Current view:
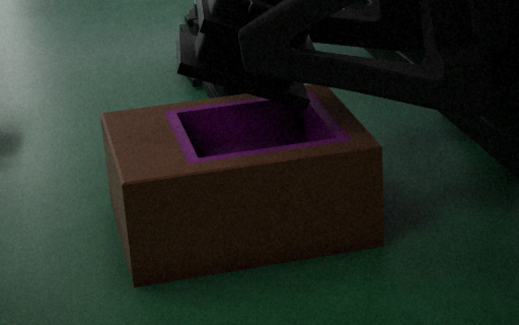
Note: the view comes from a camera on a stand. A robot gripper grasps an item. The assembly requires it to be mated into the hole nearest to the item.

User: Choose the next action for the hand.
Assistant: Tilt the item's top 21.3° left and 3.2° closer to the camera, pivoting on its bottom. Roll it 9.1° counterclockwise, as seen from its top. Move the item 4 mm right and 2 mm closer to the camera. Then slide it straight in.
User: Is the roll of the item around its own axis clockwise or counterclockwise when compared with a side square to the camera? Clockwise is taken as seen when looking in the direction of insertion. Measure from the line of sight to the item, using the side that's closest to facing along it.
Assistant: Counterclockwise
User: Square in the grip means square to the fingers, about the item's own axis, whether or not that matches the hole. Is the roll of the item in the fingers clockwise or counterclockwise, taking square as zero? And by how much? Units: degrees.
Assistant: 9.3° clockwise
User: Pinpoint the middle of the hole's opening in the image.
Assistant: (253, 124)
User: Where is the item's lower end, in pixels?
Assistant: (238, 74)
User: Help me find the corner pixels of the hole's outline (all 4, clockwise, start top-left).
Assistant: (176, 112), (302, 95), (337, 137), (198, 157)
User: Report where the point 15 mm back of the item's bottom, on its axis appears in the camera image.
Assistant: (252, 33)
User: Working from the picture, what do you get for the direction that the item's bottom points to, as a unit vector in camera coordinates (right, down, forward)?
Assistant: [-0.31, 0.90, 0.32]
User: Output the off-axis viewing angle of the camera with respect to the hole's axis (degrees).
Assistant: 68.7
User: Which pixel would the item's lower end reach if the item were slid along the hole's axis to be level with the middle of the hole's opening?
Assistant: (242, 123)
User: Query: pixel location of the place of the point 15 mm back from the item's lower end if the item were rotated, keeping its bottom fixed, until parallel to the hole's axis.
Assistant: (235, 32)
